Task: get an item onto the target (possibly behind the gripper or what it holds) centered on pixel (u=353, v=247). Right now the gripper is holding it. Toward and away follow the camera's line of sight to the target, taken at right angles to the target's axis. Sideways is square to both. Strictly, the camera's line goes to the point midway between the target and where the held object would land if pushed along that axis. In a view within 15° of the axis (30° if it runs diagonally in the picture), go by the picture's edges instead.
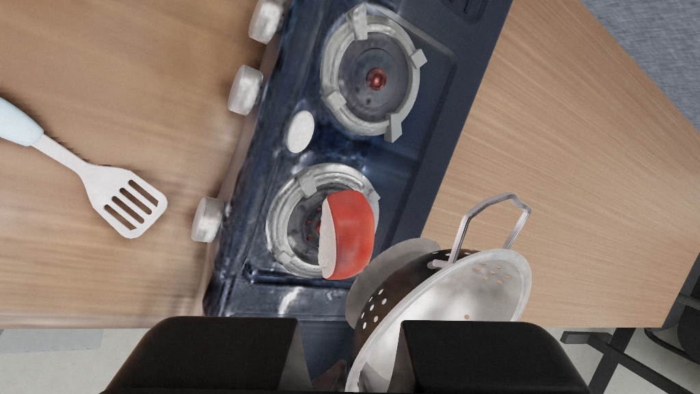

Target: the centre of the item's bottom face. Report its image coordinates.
(396, 286)
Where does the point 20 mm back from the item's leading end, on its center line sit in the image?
(421, 315)
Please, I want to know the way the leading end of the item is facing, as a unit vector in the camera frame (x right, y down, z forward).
[-0.47, -0.47, 0.75]
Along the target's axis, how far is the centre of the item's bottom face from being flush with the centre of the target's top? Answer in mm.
40.2 mm
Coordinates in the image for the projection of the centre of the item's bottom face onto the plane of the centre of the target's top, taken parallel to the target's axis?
(358, 253)
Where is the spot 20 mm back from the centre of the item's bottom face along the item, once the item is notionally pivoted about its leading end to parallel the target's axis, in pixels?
(421, 308)
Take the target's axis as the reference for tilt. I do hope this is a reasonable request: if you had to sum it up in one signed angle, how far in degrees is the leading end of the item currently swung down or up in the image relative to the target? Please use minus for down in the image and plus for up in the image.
+7°
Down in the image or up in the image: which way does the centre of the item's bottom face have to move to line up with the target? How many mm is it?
up, 0.8 mm
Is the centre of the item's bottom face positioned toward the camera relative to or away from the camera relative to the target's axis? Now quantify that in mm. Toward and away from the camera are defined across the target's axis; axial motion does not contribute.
away, 5.5 mm
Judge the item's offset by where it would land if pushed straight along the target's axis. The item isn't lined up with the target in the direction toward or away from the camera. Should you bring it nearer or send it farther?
Nearer
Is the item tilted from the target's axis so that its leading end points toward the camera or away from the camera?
toward
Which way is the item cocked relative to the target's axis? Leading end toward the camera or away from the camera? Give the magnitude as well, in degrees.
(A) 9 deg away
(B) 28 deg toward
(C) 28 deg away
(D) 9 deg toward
D
